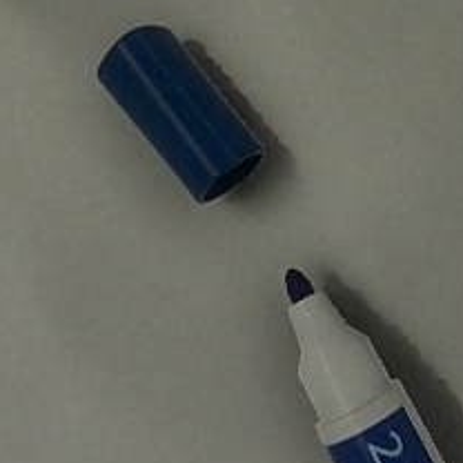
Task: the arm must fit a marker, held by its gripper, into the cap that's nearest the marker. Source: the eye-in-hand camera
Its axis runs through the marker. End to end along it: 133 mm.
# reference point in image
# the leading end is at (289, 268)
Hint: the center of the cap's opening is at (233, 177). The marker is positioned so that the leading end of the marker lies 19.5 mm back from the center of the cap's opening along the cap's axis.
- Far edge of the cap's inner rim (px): (237, 183)
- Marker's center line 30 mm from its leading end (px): (375, 439)
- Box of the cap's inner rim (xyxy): [203, 153, 261, 201]
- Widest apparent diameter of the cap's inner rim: 74 px
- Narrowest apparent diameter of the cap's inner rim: 16 px
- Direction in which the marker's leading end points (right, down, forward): [-0.45, -0.83, 0.34]
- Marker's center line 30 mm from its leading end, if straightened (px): (403, 413)
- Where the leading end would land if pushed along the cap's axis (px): (223, 184)

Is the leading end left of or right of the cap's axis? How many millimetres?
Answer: Left, 2.3 mm

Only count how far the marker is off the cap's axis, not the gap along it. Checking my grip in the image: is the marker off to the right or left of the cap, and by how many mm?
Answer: Left, 2.3 mm

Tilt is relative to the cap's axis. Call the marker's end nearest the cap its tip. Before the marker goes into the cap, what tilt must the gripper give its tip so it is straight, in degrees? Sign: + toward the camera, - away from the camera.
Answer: +7°

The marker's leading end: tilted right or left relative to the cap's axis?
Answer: Right

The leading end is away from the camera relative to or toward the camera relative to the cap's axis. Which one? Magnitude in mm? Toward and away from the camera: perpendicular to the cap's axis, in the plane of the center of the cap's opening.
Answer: Toward, 0.5 mm
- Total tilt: 13 deg
